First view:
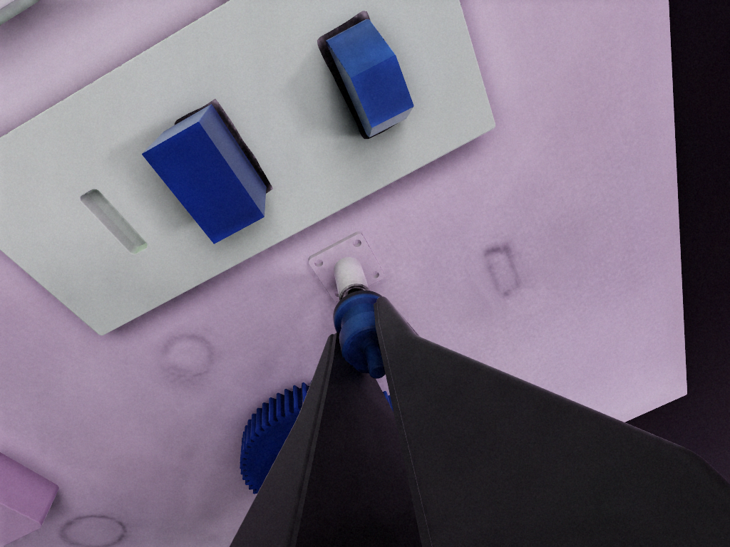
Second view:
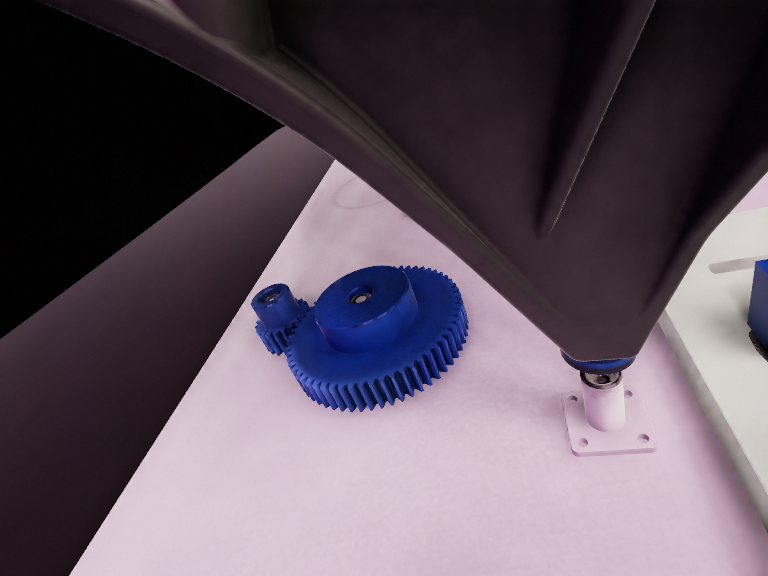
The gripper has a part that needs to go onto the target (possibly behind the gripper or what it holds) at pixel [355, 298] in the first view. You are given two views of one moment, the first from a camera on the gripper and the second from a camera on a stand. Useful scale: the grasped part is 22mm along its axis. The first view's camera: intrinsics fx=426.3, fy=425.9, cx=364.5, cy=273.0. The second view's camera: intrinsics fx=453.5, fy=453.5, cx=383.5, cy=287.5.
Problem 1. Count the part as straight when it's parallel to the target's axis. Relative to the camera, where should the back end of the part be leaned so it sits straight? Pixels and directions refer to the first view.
Away from the camera
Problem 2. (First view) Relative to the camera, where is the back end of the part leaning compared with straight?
Toward the camera
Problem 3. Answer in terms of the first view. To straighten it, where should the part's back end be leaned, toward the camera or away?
It should be leaned away from the camera.
